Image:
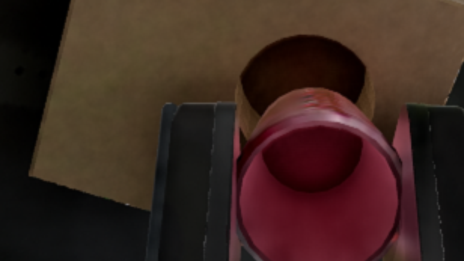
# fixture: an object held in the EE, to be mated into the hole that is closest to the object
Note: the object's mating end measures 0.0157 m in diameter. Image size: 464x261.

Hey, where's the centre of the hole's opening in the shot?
[304, 103]
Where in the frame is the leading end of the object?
[311, 140]
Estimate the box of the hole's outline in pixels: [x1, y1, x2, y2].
[234, 34, 375, 167]
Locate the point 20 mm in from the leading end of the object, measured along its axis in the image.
[319, 201]
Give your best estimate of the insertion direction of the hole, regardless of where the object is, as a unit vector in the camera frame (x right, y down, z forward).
[0.01, -0.34, 0.94]
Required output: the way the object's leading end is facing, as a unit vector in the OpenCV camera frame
[0.00, -0.24, 0.97]
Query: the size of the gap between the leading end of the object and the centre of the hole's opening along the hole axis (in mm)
5 mm
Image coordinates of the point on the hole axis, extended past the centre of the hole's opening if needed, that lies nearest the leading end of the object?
[305, 118]
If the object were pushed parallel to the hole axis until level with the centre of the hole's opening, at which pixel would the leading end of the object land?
[310, 123]
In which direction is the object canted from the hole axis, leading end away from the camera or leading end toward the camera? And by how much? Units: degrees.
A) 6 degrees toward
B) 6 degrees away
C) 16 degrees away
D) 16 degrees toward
B
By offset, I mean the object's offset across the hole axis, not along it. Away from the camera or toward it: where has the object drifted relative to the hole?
Away from it
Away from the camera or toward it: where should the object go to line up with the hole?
Toward it
